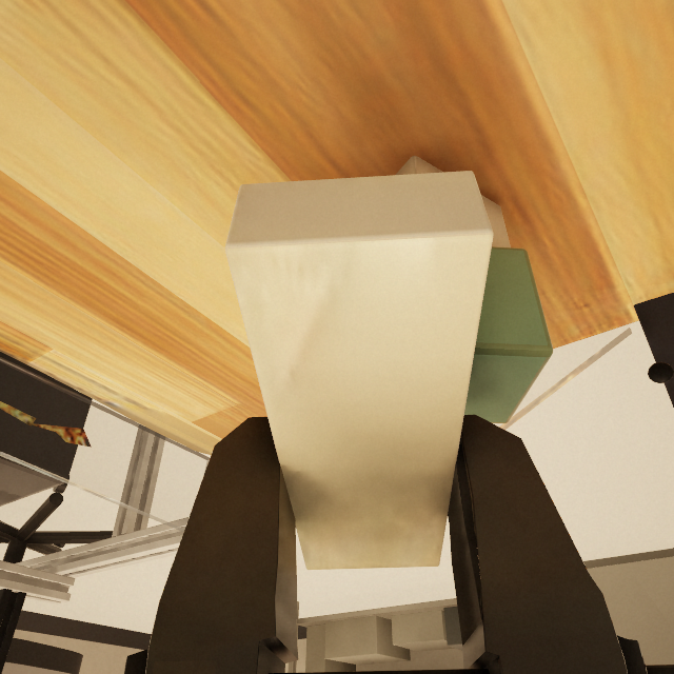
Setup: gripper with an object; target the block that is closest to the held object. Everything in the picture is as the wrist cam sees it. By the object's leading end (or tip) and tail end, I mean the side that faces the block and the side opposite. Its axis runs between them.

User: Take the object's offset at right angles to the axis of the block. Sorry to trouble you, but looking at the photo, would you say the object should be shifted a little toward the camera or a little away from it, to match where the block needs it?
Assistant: away
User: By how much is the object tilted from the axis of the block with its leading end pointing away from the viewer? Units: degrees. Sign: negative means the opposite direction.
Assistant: 7.4
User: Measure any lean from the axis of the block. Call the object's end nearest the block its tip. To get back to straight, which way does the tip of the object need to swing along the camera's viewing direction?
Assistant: Toward the camera
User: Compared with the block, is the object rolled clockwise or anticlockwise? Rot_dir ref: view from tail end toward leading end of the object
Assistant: anticlockwise
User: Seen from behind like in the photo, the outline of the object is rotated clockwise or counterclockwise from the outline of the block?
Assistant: counterclockwise
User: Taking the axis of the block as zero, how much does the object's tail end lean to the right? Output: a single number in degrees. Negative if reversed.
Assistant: 1.8
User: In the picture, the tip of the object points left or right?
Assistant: left
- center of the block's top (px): (463, 390)
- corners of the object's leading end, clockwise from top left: (238, 181), (473, 167), (432, 509), (308, 513)
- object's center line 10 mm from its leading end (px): (367, 442)
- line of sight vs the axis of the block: 59.6 degrees
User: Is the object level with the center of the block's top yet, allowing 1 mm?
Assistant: no
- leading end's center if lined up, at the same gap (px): (468, 428)
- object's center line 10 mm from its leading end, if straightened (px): (366, 446)
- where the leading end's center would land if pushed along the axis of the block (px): (364, 355)
